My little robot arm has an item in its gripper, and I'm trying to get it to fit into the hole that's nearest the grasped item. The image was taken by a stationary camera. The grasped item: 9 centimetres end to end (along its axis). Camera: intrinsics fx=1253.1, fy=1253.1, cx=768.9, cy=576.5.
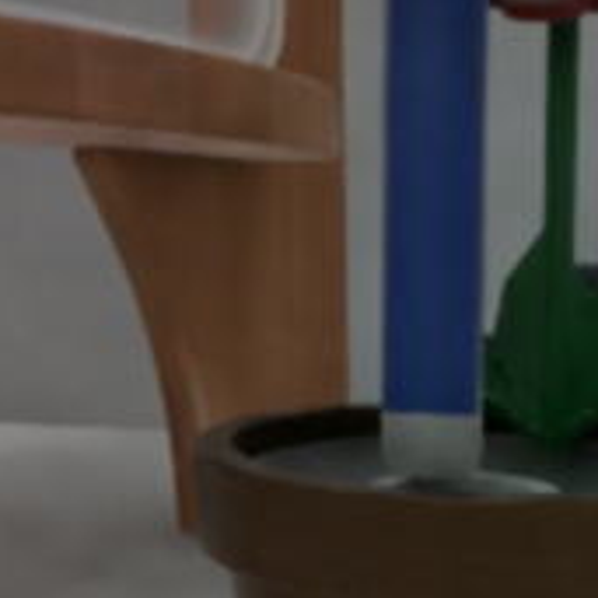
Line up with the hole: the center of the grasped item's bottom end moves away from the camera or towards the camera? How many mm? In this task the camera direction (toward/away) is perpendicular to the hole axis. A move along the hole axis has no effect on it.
away, 0.3 mm
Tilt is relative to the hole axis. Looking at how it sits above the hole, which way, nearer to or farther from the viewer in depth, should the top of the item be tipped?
Toward the viewer
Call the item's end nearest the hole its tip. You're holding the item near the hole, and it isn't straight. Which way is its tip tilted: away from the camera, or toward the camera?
toward
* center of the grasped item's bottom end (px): (431, 477)
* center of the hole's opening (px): (462, 491)
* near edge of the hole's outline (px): (463, 505)
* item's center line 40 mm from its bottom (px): (435, 101)
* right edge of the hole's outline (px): (530, 492)
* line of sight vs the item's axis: 86 degrees
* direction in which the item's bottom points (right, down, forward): [-0.05, 0.99, 0.14]
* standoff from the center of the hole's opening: 1.6 mm
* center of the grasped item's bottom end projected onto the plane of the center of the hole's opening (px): (431, 491)
